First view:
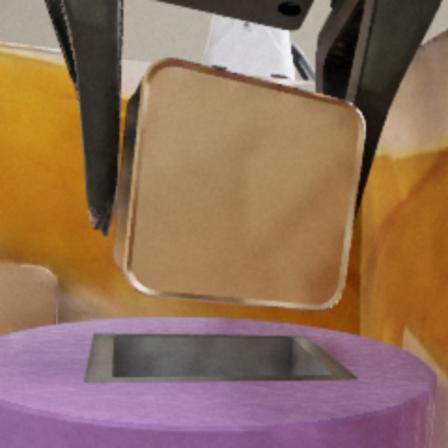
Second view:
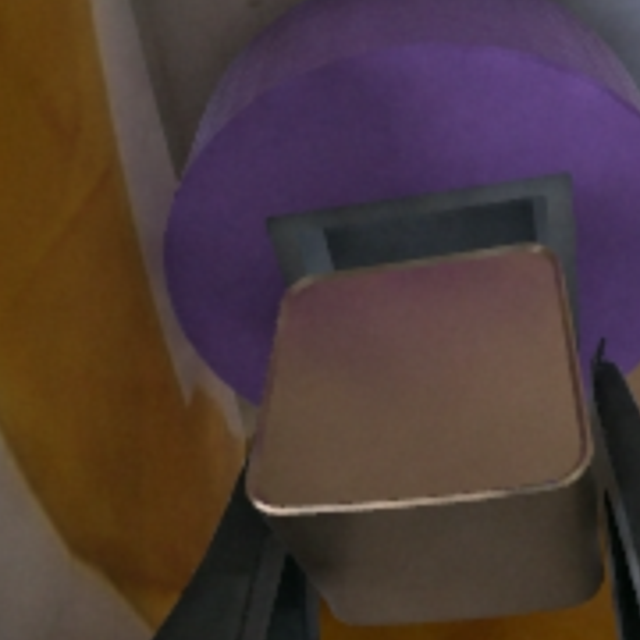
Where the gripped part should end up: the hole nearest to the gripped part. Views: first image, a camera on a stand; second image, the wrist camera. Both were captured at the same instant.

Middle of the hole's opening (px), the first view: [217, 354]
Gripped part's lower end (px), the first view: [220, 294]
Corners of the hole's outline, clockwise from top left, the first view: [114, 336], [293, 338], [335, 375], [109, 377]
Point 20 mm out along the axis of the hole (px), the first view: [221, 273]
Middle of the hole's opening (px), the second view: [435, 294]
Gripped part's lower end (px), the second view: [440, 336]
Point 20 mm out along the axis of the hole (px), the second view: [442, 370]
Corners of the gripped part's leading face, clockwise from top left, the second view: [295, 272], [544, 235], [565, 387], [357, 414]
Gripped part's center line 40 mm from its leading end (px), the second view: [441, 533]
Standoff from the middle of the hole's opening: 15.3 mm
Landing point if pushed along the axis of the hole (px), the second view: [435, 279]
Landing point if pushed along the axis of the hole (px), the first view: [217, 358]
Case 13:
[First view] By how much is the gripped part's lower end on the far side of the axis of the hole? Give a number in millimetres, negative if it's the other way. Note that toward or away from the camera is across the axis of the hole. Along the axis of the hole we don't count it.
-4.0
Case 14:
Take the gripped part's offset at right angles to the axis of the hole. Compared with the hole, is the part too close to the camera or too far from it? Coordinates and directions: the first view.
Too close
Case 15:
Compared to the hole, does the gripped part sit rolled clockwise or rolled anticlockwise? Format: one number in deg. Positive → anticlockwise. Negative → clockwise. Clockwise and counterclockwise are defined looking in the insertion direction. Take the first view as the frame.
3
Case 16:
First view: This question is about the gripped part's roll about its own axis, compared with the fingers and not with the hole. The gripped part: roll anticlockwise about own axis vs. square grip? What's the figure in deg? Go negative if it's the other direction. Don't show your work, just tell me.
4
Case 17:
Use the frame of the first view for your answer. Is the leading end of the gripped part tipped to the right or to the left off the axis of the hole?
Left
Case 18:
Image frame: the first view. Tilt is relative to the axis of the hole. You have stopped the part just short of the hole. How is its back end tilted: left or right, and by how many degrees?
Right, 4°
